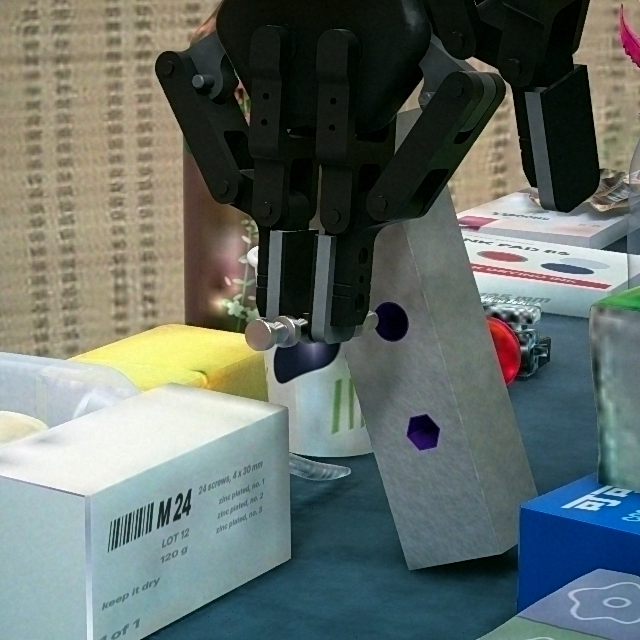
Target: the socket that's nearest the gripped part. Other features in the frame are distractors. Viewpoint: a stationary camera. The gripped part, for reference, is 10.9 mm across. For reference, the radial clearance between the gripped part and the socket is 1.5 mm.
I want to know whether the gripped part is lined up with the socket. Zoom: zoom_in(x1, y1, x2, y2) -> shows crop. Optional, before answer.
zoom_in(330, 260, 440, 370)
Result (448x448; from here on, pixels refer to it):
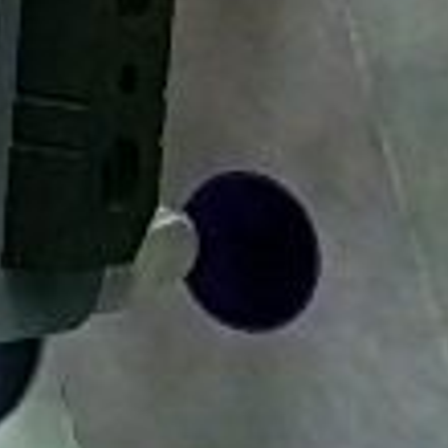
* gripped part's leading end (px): [170, 242]
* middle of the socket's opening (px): [247, 252]
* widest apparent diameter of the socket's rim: 152 px
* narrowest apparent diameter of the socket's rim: 130 px
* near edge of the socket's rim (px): [308, 226]
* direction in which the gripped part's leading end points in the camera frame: [0.51, -0.07, 0.86]
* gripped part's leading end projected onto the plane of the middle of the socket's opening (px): [242, 211]

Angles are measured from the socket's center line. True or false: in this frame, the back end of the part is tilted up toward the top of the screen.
True

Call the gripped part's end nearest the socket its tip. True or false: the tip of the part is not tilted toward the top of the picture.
True

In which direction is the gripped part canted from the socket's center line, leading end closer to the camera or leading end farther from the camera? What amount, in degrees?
farther, 3°

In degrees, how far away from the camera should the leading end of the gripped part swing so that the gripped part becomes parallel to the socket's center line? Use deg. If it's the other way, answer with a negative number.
-3
